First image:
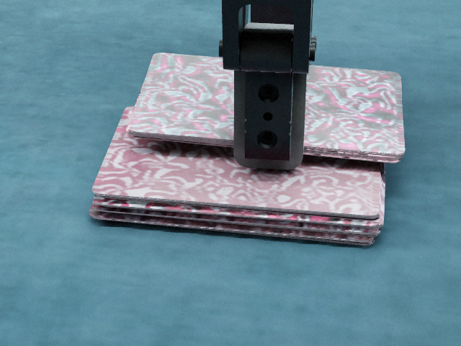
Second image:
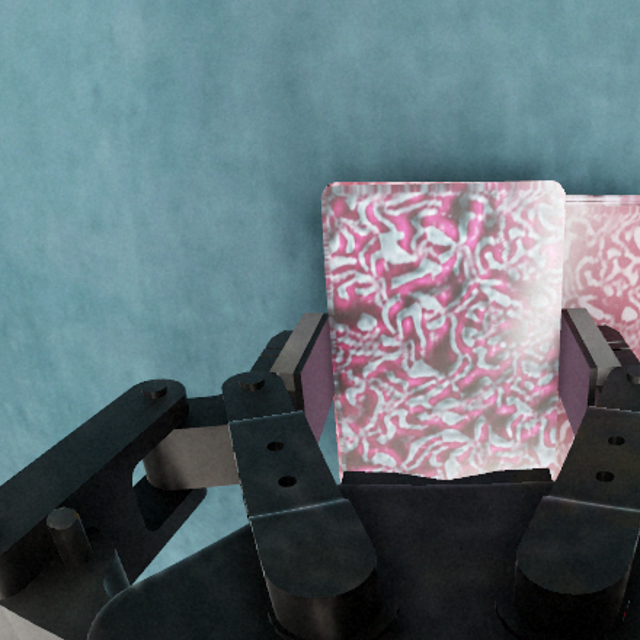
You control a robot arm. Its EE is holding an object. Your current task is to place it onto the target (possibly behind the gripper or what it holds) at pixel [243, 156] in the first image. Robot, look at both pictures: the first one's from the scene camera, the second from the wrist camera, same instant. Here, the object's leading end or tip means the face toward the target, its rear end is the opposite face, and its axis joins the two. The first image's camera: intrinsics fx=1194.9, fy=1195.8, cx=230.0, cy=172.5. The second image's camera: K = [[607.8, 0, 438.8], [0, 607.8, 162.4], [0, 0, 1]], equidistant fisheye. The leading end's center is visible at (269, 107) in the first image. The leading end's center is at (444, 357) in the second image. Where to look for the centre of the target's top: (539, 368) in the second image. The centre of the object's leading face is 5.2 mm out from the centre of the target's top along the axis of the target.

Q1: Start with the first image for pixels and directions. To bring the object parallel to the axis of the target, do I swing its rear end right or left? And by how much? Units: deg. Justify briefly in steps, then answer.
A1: Leading end at (269, 107)
10 mm back along its center line: (270, 81)
If it were straight, that would be at (270, 81)
The difference has a component of 0.9 px right
At about 2.96 px/mm, that's 0.9 / 2.96 = 0.3 mm
Its rear end leans asin(0.3 / 10) = 2° that way, so its leading end points left
Answer: left, 2 degrees

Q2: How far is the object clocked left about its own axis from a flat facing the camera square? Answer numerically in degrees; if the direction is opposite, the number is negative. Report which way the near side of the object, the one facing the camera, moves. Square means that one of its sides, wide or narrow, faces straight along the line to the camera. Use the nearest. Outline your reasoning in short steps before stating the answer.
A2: Across its leading end, its midline runs from (139, 94) to (400, 119)
Square to the camera, that would run from (138, 97) to (400, 116)
So it's rolled about 3° left
Answer: 3

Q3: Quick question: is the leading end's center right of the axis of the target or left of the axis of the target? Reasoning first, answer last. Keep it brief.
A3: Leading end at (269, 107), target at (243, 156)
Gap along the axis ≈ 5.2 mm
Pushed straight on, it lands at (268, 120)
Its miss has a component of 23.5 px right
Scale that way ≈ 2.98 px/mm
Offset = 23.5 / 2.98 = 7.9 mm
Answer: right

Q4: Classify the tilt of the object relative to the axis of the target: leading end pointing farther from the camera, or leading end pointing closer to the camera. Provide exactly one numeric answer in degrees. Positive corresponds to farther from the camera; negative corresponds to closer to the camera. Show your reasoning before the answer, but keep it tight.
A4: If it were straight, the object would be seen about 62° from end-on
It's seen about 61° from end-on
Its rear end leans 62 - 61 = 1° closer to the camera, so its leading end points farther from the camera
Answer: 1

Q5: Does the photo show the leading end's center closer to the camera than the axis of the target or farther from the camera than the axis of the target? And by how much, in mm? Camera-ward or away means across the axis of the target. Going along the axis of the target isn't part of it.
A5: farther, 24.6 mm

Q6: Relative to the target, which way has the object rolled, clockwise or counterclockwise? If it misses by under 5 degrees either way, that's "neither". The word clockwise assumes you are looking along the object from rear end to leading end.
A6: neither
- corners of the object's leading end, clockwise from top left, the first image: (153, 57), (399, 80), (401, 164), (124, 137)
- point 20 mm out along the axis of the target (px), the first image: (245, 102)
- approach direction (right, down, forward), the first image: [-0.02, 0.85, 0.52]
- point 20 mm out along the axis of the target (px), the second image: (550, 404)
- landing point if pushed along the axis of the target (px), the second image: (444, 349)
